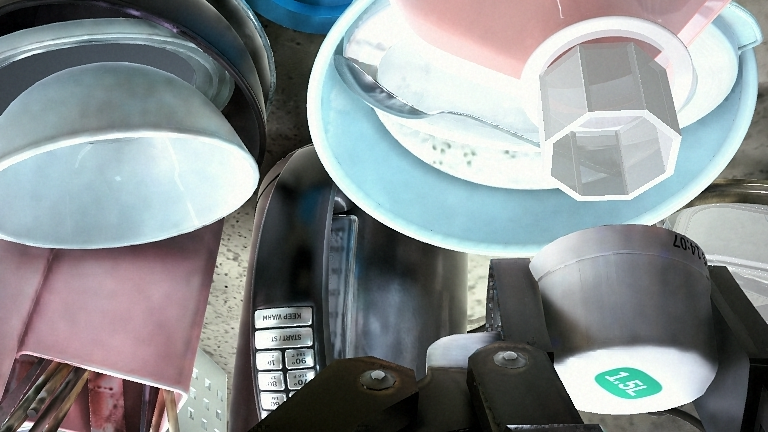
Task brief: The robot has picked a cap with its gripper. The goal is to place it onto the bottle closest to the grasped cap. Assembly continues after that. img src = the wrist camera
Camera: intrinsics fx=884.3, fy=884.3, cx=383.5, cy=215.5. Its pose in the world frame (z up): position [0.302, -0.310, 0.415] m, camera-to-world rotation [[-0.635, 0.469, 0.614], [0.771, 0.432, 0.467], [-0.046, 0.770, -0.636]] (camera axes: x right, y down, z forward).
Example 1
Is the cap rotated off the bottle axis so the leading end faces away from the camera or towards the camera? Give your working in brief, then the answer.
If it were straight, the cap would be seen about 55° from end-on
It's seen about 60° from end-on
Its tail end leans 60 - 55 = 5° away from the camera, so its leading end points towards the camera
So: Towards
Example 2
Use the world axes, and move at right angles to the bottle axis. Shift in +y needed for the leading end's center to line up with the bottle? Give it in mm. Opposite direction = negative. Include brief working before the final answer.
Move right ≈ 2.1 mm, along [-0.83, 0.56, 0.00]
Move away from the camera ≈ -11.4 mm, along [0.56, 0.83, 0.00]
y: 2.1 × 0.56 + -11.4 × 0.83 = -8.3 mm
So: -8.3
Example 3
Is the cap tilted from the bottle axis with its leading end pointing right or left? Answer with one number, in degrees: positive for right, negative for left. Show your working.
Leading end at [615, 269]
20 mm back along its center line: [627, 372]
If it were straight, that would be at [629, 367]
The difference has a component of 3.8 px left
At about 6.16 px/mm, that's 3.8 / 6.16 = 0.6 mm
Its tail end leans asin(0.6 / 20) = 2° that way, so its leading end points right
So: +2
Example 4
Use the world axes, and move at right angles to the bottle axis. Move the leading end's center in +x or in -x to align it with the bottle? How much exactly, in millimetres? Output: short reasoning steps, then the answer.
Move right ≈ 2.1 mm, along [-0.83, 0.56, 0.00]
Move away from the camera ≈ -11.4 mm, along [0.56, 0.83, 0.00]
x: 2.1 × -0.83 + -11.4 × 0.56 = -8.1 mm
So: 8.1 mm -x
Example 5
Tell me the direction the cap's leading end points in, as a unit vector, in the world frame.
[-0.08, -0.06, -0.99]
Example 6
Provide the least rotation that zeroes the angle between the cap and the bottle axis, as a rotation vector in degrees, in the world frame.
[4, -5, 0]
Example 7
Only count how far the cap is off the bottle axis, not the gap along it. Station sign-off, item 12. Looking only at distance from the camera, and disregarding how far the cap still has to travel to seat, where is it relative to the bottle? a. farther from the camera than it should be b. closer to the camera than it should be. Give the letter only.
a
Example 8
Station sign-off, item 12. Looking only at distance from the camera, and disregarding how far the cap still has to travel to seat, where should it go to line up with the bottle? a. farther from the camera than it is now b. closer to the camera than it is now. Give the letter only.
b
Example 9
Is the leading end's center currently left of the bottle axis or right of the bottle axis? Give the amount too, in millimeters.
2.1 mm left
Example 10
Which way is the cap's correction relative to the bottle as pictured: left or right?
Right
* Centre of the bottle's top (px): [610, 158]
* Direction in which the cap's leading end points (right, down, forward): [0.05, -0.83, 0.55]
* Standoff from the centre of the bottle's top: 16.8 mm
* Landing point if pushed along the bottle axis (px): [604, 199]
